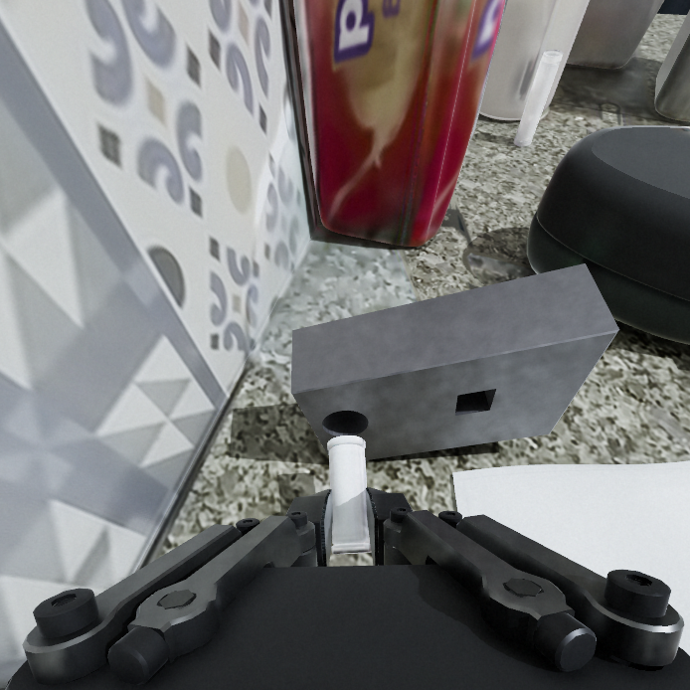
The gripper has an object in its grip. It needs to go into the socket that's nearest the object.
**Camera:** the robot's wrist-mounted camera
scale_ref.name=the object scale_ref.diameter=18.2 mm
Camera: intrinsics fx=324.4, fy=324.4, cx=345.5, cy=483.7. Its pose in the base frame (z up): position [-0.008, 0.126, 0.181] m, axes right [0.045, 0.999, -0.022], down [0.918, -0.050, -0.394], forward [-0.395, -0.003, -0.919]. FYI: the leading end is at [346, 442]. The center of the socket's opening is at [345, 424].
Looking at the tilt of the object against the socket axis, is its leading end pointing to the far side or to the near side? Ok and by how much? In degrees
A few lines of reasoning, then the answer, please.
Leading end at [346, 442]
50 mm back along its center line: [351, 546]
If it were straight, that would be at [351, 543]
The difference has a component of 4.5 px to the far side
At about 0.51 px/mm, that's 4.5 / 0.51 = 8.8 mm
Its tail end leans asin(8.8 / 50) = 10° that way, so its leading end points to the near side
=> near side, 10°
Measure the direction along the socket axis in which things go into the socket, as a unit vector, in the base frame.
[-1.00, 0.00, 0.00]
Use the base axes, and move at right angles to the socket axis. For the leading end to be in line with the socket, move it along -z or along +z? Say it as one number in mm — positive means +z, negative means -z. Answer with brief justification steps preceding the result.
Move right ≈ 0.0 mm, along [0.00, 1.00, 0.01]
Move to the far side ≈ -0.4 mm, along [0.00, 0.01, -1.00]
z: 0.0 × 0.01 + -0.4 × -1.0 = 0.4 mm
=> 0.4
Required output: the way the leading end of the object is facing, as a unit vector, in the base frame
[-0.98, 0.00, 0.18]
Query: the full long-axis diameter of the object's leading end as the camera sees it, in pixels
38 px
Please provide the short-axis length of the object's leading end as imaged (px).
13 px
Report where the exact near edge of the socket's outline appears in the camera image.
[344, 410]
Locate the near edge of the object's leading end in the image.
[345, 435]
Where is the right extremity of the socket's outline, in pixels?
[368, 423]
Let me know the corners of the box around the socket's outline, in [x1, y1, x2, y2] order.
[322, 410, 368, 436]
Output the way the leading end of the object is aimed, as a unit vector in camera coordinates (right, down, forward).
[-0.05, -0.97, 0.23]
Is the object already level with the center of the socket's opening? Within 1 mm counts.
no
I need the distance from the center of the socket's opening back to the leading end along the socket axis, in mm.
9.8 mm
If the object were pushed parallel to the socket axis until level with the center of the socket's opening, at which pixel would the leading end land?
[345, 424]
